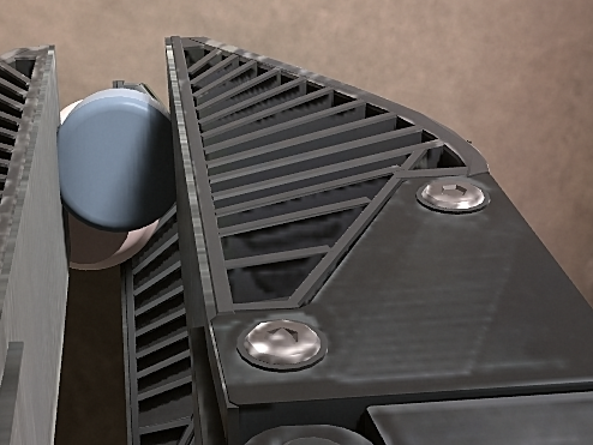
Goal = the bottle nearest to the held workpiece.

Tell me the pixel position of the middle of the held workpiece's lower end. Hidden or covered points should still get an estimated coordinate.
(119, 149)

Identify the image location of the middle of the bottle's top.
(84, 219)

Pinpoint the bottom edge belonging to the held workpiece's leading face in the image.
(120, 210)

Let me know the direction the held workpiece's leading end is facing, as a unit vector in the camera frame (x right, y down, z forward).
[-0.04, -0.15, 0.99]

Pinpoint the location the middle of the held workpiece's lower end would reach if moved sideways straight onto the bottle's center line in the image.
(84, 220)

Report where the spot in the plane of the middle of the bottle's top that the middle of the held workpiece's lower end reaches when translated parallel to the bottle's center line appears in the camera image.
(119, 148)

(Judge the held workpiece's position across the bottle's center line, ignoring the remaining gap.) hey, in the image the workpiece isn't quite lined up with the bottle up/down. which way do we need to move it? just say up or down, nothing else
down

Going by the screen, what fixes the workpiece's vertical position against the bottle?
Bring it lower
